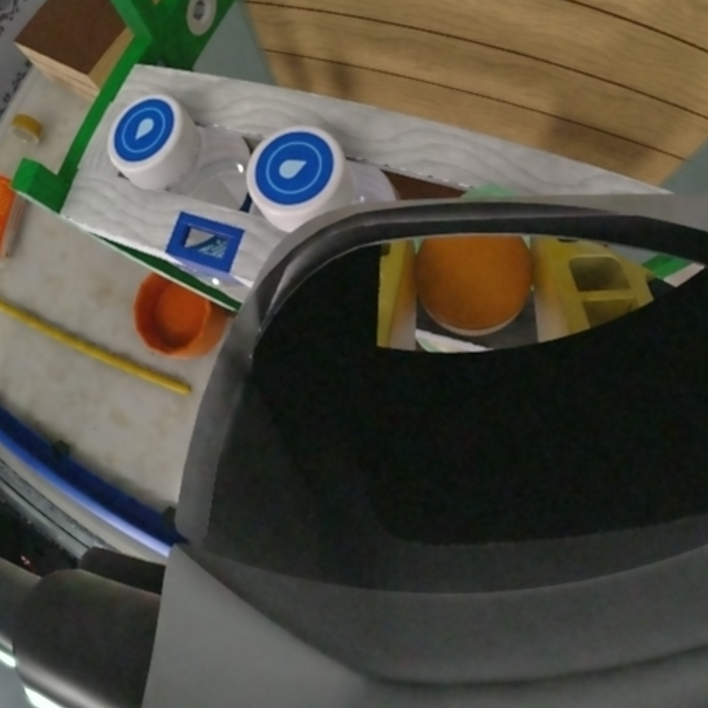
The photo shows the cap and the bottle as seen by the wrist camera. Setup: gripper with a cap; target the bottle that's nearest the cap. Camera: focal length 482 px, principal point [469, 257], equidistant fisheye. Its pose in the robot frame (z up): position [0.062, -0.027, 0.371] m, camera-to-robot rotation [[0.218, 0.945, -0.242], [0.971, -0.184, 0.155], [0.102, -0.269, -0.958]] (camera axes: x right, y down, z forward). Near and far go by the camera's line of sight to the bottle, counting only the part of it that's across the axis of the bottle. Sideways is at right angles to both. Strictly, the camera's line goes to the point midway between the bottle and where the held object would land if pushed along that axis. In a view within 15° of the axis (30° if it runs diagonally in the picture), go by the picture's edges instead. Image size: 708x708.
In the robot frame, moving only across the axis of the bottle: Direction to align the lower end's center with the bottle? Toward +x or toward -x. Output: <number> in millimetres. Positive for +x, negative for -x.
-15
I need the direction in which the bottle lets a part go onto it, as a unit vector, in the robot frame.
[0.00, 0.00, -1.00]
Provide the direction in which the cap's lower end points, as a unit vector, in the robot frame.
[-0.01, 0.11, -0.99]
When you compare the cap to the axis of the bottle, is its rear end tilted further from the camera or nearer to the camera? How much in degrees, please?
4.2° nearer
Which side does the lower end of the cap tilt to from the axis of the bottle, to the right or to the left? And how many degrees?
4.4° right
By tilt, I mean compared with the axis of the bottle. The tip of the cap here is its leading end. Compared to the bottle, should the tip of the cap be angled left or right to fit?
Left.
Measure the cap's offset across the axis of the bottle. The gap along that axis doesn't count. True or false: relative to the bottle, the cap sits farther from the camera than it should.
False
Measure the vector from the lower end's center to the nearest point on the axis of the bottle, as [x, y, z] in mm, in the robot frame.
[-15.0, 9.6, 0.0]
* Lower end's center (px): [473, 279]
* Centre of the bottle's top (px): [492, 225]
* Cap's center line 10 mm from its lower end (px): [473, 271]
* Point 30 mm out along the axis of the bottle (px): [512, 181]
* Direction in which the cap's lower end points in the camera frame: [0.00, 0.23, 0.97]
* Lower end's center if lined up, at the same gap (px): [494, 220]
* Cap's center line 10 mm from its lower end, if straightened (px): [477, 270]
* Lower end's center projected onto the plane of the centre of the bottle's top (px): [471, 282]
